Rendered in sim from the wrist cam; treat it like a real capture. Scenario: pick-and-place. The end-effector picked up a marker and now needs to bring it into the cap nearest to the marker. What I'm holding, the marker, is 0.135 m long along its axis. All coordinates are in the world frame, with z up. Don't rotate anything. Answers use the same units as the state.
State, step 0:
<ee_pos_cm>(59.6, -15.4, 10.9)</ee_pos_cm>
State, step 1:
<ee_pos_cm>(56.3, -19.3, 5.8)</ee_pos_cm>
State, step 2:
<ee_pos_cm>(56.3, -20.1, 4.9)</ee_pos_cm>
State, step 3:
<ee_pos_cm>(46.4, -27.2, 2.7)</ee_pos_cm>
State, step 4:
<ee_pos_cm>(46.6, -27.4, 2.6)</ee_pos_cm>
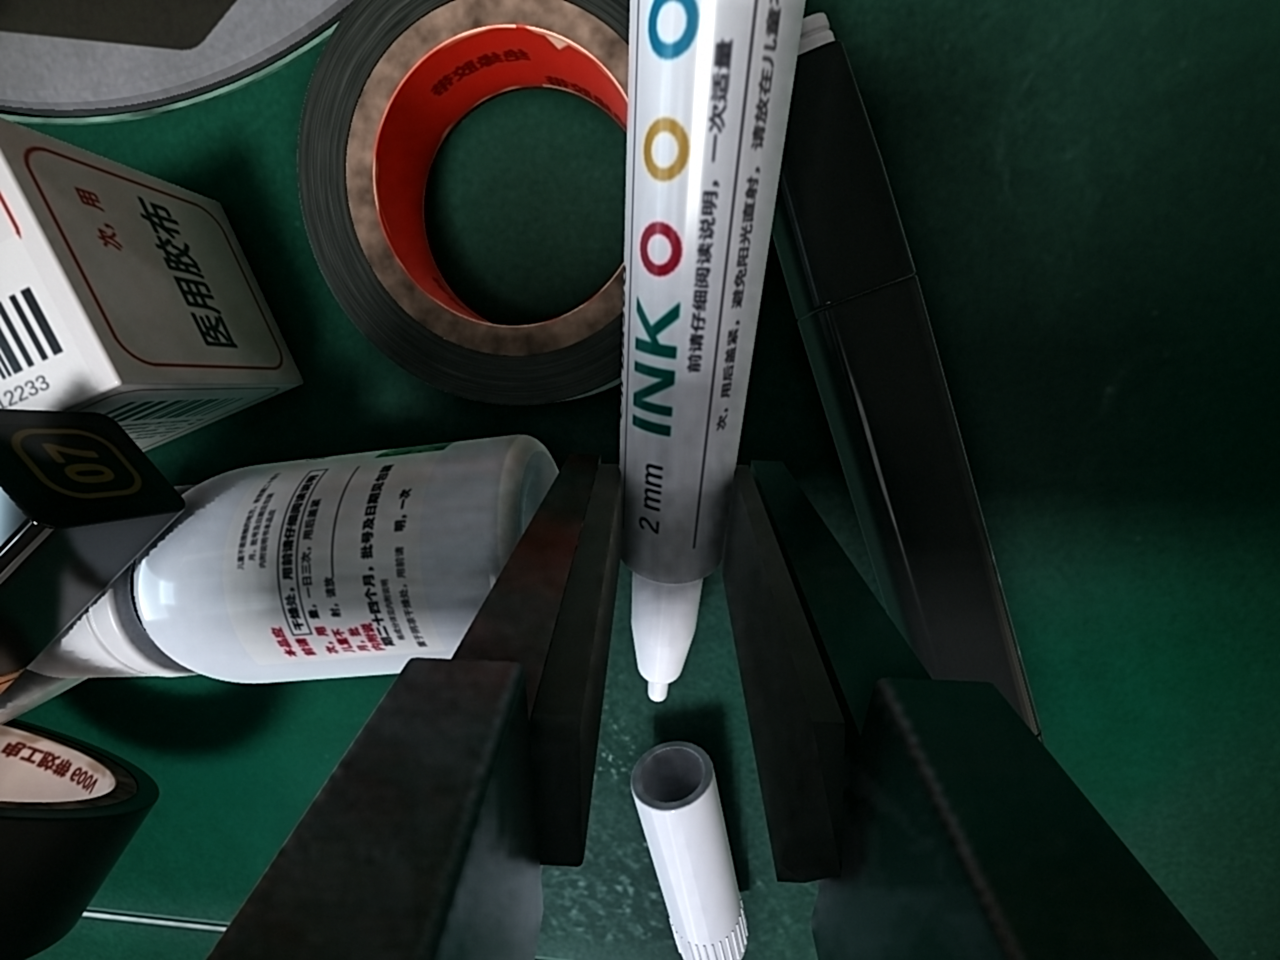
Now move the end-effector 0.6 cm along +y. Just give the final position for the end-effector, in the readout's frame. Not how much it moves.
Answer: (46.6, -26.8, 2.6)
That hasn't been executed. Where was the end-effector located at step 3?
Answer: (46.4, -27.2, 2.7)
